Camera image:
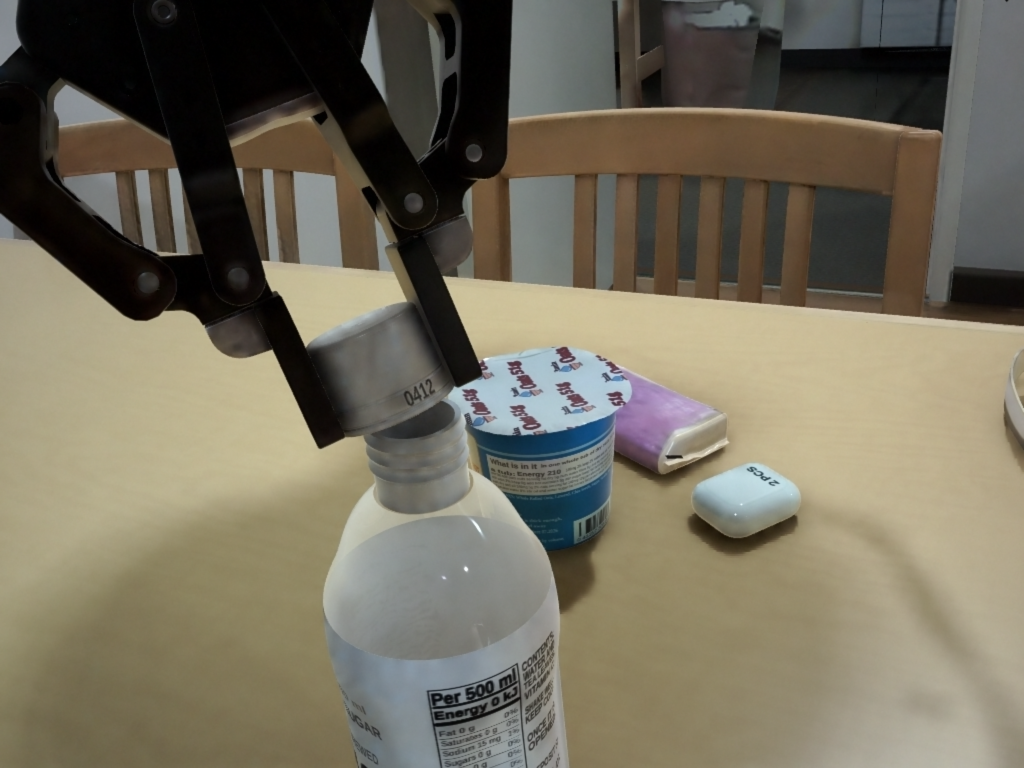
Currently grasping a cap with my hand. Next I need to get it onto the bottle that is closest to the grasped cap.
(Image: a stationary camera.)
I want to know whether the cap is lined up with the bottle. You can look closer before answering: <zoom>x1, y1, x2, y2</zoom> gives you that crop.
<zoom>310, 290, 530, 510</zoom>
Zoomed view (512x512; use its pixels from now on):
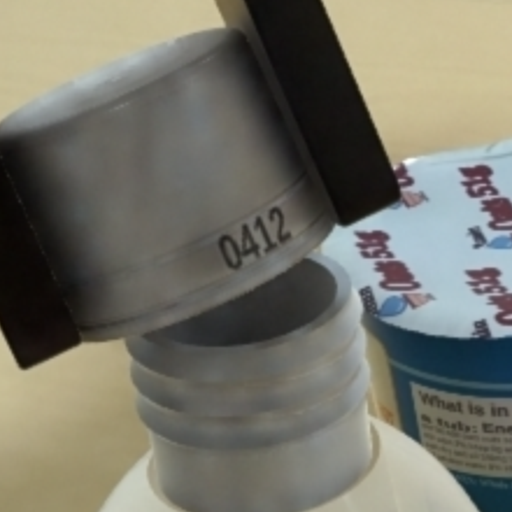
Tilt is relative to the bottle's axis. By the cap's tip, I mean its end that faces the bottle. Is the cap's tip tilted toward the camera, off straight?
Yes.
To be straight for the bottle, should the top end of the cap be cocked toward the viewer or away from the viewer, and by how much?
Toward the viewer, 13.5°
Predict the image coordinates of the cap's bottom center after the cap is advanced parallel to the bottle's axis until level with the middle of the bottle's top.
x=207, y=318
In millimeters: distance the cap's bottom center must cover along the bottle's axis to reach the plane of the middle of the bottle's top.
5 mm
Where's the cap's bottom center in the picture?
x=200, y=275
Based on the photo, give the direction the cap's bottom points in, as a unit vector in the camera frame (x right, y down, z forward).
[0.36, 0.90, 0.25]
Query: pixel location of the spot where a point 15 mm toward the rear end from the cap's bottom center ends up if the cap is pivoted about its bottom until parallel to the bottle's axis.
x=180, y=150
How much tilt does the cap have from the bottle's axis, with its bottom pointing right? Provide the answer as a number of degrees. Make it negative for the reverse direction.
14.4
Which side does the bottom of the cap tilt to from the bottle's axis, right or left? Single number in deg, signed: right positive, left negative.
14.4
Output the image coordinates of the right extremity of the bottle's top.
x=352, y=279
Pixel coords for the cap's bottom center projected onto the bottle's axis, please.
x=233, y=254
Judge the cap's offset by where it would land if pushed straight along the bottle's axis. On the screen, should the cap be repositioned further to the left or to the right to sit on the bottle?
It should be repositioned further to the right.
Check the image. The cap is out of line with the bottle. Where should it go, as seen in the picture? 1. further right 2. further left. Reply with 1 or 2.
1
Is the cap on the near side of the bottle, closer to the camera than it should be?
Yes
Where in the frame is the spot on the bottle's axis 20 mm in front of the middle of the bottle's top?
x=215, y=134
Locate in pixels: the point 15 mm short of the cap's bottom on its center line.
x=145, y=150
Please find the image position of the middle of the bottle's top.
x=239, y=297
